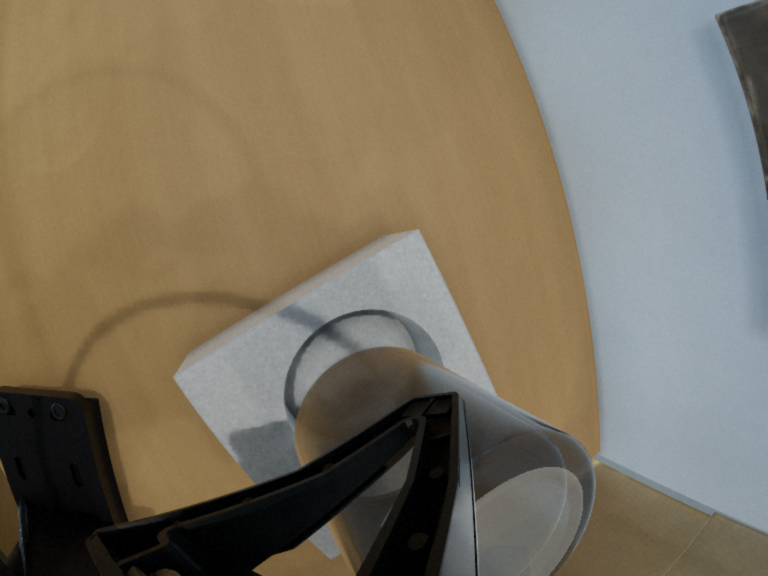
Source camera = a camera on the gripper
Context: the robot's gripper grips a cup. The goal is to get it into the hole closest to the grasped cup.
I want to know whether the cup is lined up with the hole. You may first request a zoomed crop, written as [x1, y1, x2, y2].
[240, 126, 690, 576]
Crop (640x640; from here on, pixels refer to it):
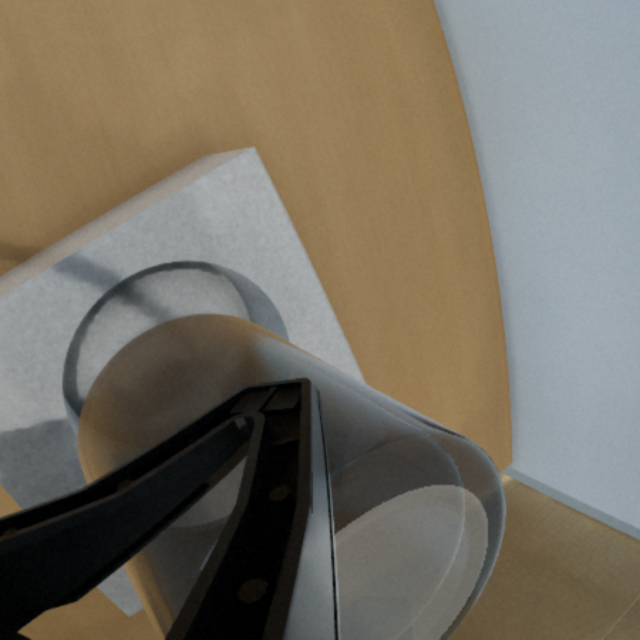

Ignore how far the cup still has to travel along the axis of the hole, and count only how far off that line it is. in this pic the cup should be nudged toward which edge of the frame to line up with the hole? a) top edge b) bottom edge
a

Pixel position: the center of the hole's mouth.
(184, 380)

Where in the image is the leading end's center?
(200, 432)

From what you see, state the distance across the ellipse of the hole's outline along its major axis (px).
238 px

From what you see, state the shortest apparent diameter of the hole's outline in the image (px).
214 px

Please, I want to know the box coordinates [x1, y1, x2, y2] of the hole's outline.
[62, 260, 290, 485]

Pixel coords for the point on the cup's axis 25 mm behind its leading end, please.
(235, 470)

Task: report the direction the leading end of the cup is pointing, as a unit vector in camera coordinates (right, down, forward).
[-0.36, -0.06, 0.93]

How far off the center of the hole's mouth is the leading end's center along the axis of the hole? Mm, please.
16 mm

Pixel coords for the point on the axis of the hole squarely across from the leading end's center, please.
(201, 398)

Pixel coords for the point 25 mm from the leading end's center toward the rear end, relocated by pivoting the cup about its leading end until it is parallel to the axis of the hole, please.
(233, 471)

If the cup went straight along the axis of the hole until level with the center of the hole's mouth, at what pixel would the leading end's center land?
(183, 412)
